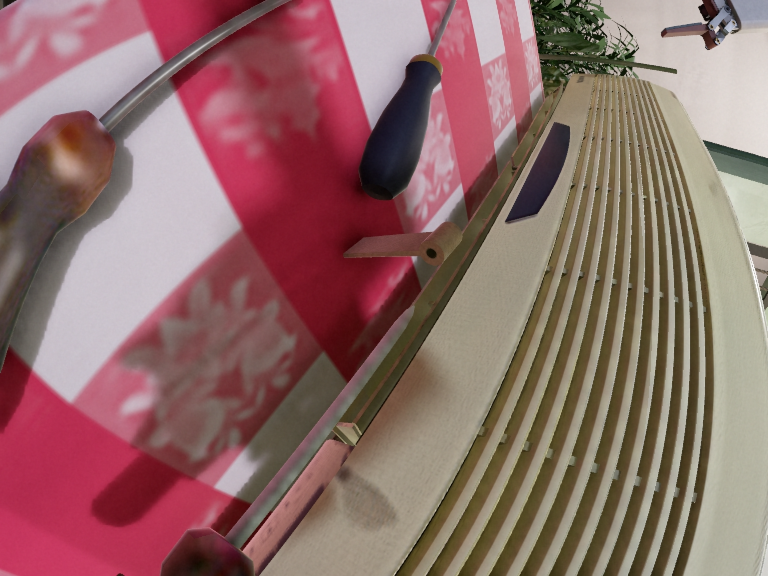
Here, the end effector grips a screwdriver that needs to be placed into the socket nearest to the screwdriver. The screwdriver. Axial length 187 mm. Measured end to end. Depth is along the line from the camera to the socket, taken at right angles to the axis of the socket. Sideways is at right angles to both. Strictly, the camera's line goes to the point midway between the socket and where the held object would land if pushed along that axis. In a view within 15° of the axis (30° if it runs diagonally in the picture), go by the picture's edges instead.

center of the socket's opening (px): [431, 253]
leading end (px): [414, 306]
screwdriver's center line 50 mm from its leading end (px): [344, 400]
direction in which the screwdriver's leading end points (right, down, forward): [0.47, -0.53, 0.70]
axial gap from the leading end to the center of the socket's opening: 28 mm
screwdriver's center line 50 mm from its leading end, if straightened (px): [332, 399]
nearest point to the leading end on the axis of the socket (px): [397, 289]
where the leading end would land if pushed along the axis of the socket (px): [445, 268]
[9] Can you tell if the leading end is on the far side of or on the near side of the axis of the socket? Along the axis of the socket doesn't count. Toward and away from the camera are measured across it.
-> far side
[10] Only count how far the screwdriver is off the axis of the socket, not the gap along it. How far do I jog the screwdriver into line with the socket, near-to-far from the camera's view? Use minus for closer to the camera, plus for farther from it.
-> -1 mm
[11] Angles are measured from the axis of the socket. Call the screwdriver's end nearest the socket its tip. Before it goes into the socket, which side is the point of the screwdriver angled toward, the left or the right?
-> It's angled toward the left.
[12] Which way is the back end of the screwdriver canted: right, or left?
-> It's canted right.
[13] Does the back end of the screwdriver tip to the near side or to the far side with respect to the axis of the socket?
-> near side
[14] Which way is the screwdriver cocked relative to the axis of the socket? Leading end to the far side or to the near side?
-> far side
